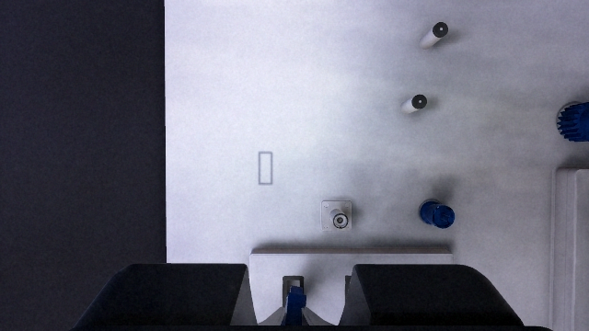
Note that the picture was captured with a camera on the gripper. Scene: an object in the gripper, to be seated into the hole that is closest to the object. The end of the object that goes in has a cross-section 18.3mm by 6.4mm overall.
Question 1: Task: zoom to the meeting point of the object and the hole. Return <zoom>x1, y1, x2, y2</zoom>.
<zoom>250, 231, 350, 331</zoom>
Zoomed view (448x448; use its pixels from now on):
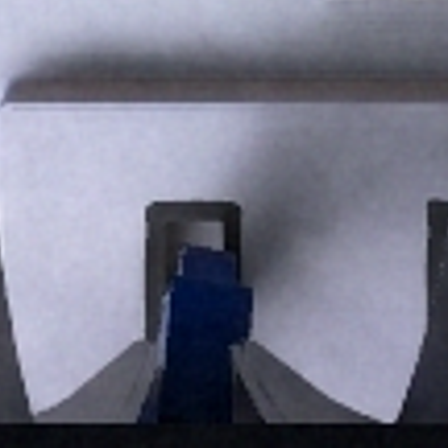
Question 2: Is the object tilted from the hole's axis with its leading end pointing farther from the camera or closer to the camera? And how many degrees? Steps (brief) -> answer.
If it were straight, the object would be seen about 26° from end-on
It's seen about 31° from end-on
Its rear end leans 31 - 26 = 5° farther from the camera, so its leading end points closer to the camera
So: closer, 5°
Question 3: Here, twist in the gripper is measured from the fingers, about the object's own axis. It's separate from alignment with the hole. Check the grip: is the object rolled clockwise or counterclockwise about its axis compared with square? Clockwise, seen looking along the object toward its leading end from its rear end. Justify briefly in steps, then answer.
Across its leading end, its midline runs from [169, 313] to [221, 322]
Square in the fingers, that would run from [169, 317] to [222, 318]
So it's rolled about 10° clockwise
So: clockwise
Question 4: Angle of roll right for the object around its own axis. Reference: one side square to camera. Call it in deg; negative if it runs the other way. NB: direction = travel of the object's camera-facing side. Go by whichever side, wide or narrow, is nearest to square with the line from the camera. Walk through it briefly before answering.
Across its leading end, its midline runs from [169, 313] to [221, 322]
Square to the camera, that would run from [169, 317] to [222, 318]
So it's rolled about 10° right
So: 10
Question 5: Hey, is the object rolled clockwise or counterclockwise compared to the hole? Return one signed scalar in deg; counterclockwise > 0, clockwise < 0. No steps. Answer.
-10
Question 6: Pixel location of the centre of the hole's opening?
[193, 295]
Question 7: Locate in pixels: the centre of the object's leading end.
[195, 317]
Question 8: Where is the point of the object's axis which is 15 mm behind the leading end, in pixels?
[194, 395]
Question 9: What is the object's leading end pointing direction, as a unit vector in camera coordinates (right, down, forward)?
[0.00, -0.12, 0.99]
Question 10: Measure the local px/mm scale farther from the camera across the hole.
7.8
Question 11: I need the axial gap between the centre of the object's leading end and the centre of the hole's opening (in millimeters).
7.1 mm
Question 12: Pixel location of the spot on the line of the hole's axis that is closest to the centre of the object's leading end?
[193, 323]
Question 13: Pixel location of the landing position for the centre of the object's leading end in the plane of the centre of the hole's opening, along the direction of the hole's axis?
[195, 291]
